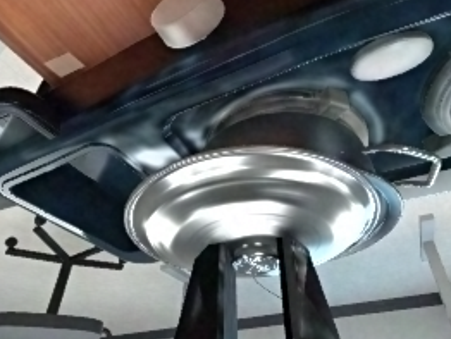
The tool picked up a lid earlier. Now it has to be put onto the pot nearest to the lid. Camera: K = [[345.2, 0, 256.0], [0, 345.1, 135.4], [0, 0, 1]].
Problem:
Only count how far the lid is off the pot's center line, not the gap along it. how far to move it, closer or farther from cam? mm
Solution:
farther, 19.9 mm
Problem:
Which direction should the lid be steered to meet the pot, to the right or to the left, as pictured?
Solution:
It should be steered to the right.
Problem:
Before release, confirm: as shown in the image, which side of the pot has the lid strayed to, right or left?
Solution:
Left
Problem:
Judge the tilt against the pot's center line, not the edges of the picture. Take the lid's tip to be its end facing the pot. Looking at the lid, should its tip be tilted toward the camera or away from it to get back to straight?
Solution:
toward
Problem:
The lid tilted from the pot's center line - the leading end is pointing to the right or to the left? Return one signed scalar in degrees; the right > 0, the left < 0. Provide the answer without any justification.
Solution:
-1
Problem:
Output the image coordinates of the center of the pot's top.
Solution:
(286, 227)
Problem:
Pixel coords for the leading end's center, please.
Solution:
(253, 222)
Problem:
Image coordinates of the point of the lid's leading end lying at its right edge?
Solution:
(375, 213)
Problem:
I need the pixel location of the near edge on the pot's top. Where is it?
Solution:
(287, 161)
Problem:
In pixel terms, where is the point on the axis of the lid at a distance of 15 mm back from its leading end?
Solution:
(255, 260)
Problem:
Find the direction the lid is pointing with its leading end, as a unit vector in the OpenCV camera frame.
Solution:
[-0.05, -0.73, 0.68]
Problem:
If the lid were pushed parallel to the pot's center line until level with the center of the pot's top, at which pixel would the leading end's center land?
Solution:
(253, 207)
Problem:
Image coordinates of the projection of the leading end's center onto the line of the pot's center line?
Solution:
(288, 241)
